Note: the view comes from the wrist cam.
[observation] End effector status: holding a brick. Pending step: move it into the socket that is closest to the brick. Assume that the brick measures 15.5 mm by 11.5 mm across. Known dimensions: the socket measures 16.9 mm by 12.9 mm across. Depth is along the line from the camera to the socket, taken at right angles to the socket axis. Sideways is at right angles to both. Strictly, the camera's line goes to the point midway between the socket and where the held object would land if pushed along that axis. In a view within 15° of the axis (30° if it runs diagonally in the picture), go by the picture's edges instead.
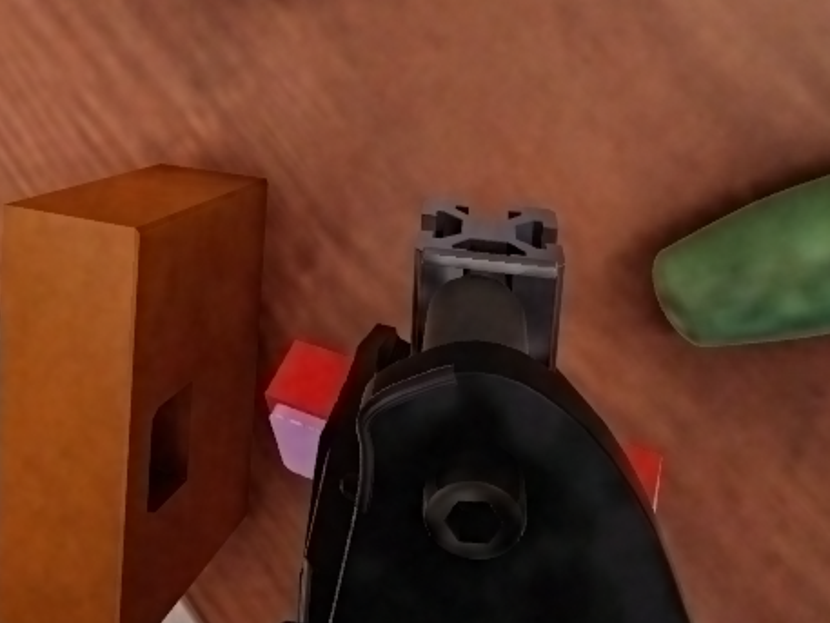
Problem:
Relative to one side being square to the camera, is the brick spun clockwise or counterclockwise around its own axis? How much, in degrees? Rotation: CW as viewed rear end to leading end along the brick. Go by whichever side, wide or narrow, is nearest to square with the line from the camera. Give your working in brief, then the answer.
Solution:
Across its leading end, its midline runs from [268, 438] to [304, 373]
Square to the camera, that would run from [274, 445] to [298, 365]
So it's rolled about 29° clockwise
Answer: Clockwise, 29 degrees
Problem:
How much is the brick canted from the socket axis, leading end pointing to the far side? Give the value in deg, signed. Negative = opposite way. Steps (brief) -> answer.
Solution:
Leading end at [286, 404]
10 mm back along its center line: [350, 427]
If it were straight, that would be at [353, 422]
The difference has a component of 1.5 px to the near side
At about 1.76 px/mm, that's 1.5 / 1.76 = 0.9 mm
Its rear end leans asin(0.9 / 10) = 5° that way, so its leading end points to the far side
Answer: 5
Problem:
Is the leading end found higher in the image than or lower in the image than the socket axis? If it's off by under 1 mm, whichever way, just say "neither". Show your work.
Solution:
Leading end at [286, 404], socket at [170, 447]
Gap along the axis ≈ 19.6 mm
Pushed straight in, it lands at [168, 374]
Its miss has a component of 70.0 px toward the top of the picture
Scale that way ≈ 6.95 px/mm
Offset = 70.0 / 6.95 = 10.1 mm
Answer: Higher
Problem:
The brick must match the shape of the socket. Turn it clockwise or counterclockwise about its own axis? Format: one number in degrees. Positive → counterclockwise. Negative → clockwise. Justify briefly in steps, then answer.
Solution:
Across its leading end, its midline runs from [268, 438] to [304, 373]
Matched to the socket, that would run from [267, 419] to [304, 391]
So it's rolled about 33° counterclockwise
Answer: -33
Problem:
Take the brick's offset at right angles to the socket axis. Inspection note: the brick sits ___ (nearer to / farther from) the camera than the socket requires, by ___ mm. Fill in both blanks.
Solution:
Nearer to, 8.0 mm
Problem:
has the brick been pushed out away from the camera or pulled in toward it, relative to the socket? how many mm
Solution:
pulled in toward the camera, 8.0 mm
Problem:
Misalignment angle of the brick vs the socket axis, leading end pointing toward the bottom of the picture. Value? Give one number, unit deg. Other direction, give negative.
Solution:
-5
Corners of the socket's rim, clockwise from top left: [152, 411], [192, 380], [187, 479], [146, 520]
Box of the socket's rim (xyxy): [146, 380, 192, 520]
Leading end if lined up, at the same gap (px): [286, 482]
